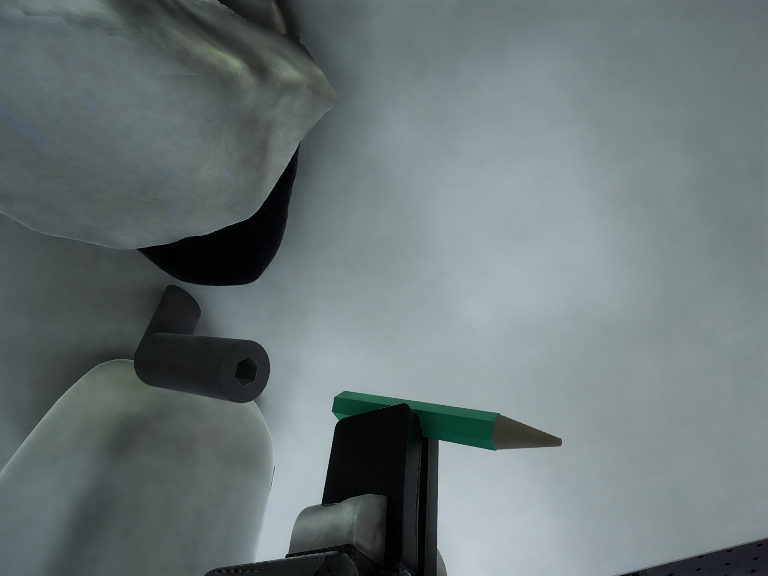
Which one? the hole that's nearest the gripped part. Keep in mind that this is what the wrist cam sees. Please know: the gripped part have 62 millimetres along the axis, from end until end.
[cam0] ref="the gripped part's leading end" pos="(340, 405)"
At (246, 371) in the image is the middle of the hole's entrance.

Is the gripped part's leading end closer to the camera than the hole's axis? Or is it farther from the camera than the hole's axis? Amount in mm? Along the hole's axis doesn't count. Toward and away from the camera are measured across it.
Farther, 7 mm

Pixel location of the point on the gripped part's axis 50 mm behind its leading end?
(507, 433)

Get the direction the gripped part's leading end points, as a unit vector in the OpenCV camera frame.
[-0.80, 0.01, 0.60]

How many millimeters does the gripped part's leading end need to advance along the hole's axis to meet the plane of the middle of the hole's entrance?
35 mm

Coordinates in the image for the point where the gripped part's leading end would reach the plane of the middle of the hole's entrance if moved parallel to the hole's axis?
(258, 391)

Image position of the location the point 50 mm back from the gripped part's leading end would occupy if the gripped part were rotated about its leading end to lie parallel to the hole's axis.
(507, 434)
